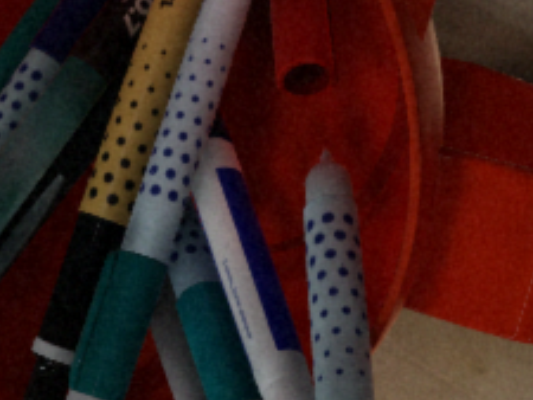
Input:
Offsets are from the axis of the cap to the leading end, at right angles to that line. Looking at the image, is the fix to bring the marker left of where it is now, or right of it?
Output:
The fix is to bring it left.

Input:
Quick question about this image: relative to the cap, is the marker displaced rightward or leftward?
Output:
It's displaced rightward.

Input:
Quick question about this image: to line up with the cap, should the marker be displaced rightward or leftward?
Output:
It should be displaced leftward.

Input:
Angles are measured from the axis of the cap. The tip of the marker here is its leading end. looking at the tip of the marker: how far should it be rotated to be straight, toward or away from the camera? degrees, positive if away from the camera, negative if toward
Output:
-3.5°

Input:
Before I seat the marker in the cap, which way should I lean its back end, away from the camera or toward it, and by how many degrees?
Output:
Away from the camera, by 3.5 degrees.

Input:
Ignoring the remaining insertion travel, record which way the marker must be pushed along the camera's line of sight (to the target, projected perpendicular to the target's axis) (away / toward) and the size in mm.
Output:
Toward, 2.6 mm

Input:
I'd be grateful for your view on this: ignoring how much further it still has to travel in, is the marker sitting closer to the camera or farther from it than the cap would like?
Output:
farther
